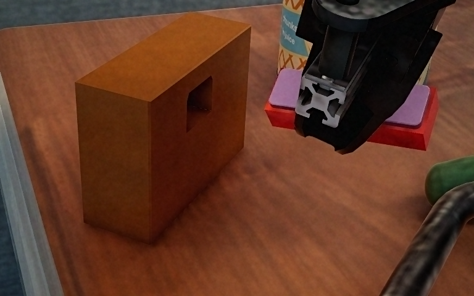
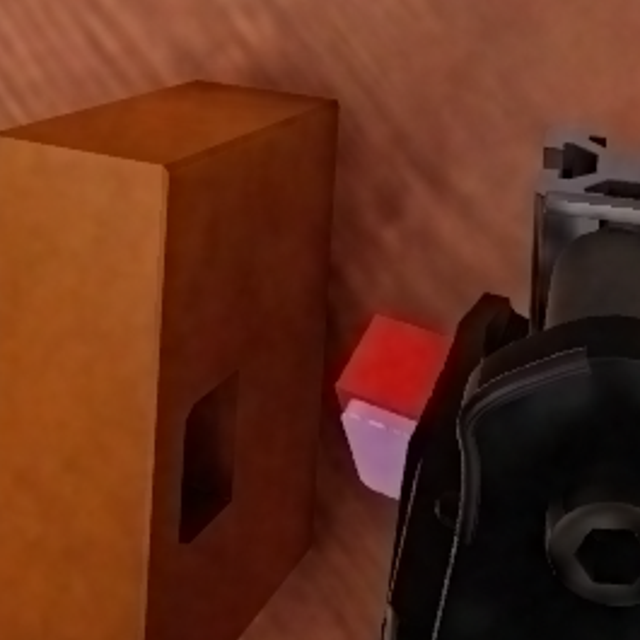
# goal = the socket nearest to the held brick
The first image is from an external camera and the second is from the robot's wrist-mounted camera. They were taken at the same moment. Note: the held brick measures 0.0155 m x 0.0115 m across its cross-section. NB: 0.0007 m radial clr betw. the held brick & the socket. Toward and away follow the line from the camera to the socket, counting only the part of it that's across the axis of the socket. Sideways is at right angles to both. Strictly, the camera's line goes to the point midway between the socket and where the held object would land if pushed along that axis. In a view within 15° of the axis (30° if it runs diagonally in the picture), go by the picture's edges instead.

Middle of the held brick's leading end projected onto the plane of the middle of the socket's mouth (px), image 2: [206, 359]
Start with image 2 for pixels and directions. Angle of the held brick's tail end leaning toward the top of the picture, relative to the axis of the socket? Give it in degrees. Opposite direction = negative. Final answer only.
-5.0
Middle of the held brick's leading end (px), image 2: [364, 400]
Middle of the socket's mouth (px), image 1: [199, 103]
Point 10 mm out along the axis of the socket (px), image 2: [286, 480]
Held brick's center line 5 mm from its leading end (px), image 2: [406, 415]
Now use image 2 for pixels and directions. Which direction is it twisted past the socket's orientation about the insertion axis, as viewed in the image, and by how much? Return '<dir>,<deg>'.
counterclockwise,33.0
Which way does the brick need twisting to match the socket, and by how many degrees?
Clockwise, 33.0°
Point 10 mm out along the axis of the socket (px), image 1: [229, 110]
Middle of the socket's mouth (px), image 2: [210, 457]
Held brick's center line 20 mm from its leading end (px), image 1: [337, 104]
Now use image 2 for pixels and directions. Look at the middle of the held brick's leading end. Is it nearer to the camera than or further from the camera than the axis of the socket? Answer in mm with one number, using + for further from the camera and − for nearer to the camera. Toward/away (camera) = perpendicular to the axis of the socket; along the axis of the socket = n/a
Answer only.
-8
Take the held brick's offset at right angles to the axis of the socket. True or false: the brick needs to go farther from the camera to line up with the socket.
True
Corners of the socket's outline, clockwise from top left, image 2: [186, 410], [239, 368], [231, 500], [178, 554]
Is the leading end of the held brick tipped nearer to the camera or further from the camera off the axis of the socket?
Further
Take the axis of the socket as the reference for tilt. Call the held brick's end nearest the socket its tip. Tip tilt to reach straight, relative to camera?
5.0° toward the camera.
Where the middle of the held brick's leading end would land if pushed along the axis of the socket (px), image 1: [218, 81]
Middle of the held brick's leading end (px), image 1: [275, 95]
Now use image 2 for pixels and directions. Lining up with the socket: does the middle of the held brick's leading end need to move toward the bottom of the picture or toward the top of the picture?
Down
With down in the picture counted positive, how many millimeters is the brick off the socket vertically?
-10 mm
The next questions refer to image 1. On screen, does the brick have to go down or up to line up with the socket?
Down
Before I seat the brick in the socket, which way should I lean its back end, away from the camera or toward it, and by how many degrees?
Away from the camera, by 5.0 degrees.
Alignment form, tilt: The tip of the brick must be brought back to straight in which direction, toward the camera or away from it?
The tip must be brought back 5.0° toward the camera.
